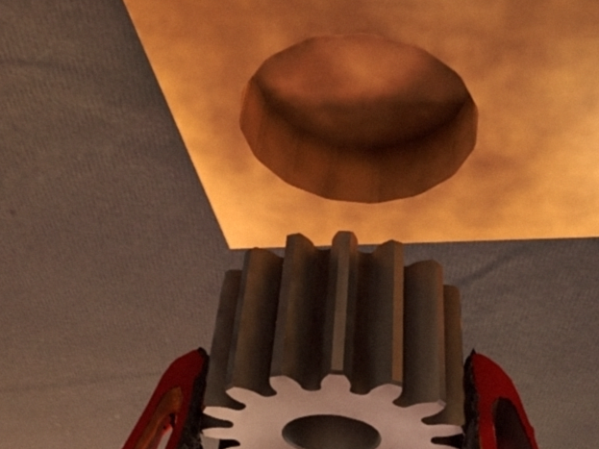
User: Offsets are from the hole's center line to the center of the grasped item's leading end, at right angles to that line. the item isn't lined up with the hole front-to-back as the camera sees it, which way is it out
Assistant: back, away from the camera

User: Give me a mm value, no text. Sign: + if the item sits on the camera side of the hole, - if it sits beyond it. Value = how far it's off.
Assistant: -16

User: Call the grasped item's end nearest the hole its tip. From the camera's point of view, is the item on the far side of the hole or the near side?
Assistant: The far side

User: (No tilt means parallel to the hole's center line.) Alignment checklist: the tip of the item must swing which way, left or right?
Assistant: right
